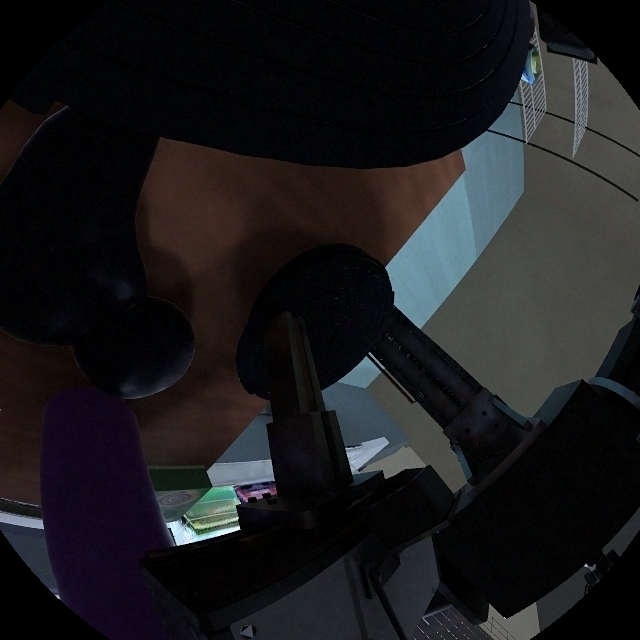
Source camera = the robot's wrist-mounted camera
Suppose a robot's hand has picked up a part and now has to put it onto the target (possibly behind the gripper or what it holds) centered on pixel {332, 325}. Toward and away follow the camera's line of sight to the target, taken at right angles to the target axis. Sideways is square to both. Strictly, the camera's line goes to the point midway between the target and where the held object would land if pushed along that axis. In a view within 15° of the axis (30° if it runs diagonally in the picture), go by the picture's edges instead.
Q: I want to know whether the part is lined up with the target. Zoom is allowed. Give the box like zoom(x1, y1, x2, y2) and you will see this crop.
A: zoom(90, 130, 470, 510)
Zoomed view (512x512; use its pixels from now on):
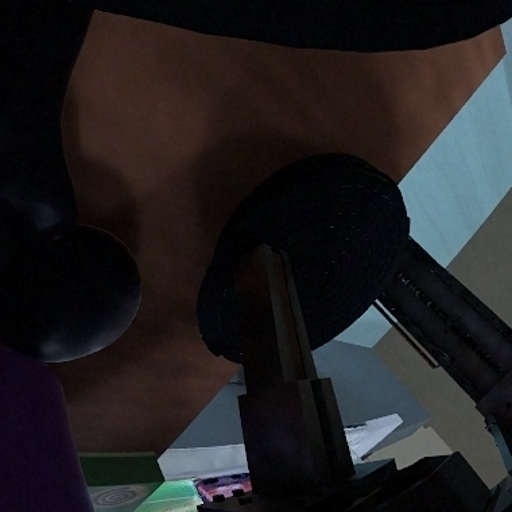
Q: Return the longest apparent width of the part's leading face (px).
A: 242
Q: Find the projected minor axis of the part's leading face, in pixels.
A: 144
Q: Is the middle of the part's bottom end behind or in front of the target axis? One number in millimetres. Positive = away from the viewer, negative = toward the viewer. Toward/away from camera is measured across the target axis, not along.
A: -22.5
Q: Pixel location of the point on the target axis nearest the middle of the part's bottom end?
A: (346, 283)
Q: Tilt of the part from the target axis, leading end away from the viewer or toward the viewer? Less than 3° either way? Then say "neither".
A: neither
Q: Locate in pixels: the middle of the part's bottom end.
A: (314, 280)
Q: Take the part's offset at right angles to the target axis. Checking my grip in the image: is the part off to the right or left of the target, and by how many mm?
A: Left, 11.1 mm
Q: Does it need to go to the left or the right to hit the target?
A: right
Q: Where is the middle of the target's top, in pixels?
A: (327, 263)
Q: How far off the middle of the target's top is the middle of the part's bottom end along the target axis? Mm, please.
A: 18.0 mm
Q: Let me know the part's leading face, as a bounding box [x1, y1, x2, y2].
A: [195, 169, 404, 361]
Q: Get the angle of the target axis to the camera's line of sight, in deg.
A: 55
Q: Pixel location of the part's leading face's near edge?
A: (248, 214)
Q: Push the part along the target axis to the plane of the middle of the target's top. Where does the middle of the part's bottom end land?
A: (295, 258)
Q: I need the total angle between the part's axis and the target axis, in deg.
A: 1
